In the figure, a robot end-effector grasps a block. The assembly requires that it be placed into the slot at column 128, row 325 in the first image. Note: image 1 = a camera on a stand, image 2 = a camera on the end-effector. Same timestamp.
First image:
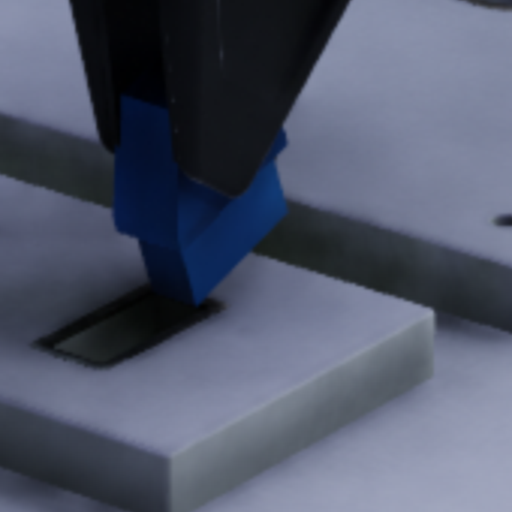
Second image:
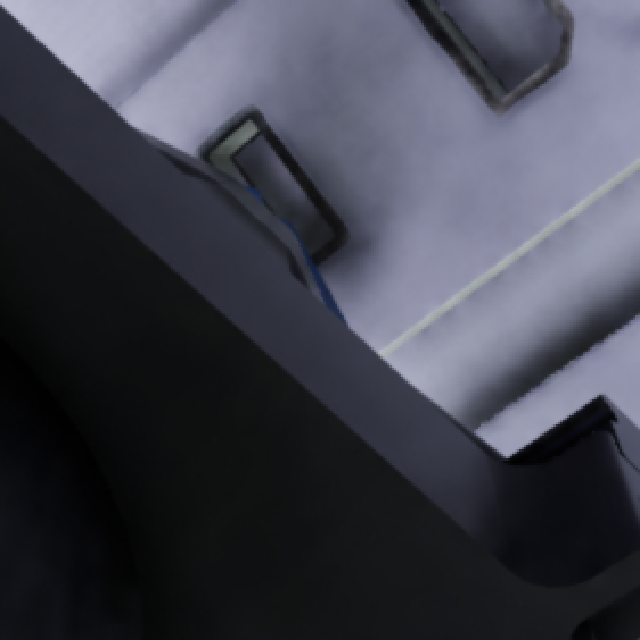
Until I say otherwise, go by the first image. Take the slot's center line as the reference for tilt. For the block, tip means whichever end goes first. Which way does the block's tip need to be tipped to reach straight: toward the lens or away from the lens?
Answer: Toward the lens, by 16°.
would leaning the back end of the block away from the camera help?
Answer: yes
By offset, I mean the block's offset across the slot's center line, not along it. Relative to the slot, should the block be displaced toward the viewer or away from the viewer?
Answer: Toward the viewer
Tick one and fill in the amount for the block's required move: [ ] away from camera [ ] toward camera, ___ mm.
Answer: Toward camera, 9.4 mm
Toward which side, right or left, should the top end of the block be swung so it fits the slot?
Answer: right
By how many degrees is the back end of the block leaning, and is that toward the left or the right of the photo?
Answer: 12°, toward the left.
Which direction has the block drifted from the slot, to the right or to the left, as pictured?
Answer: It has drifted to the right.
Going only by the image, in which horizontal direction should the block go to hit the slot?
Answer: Leftward
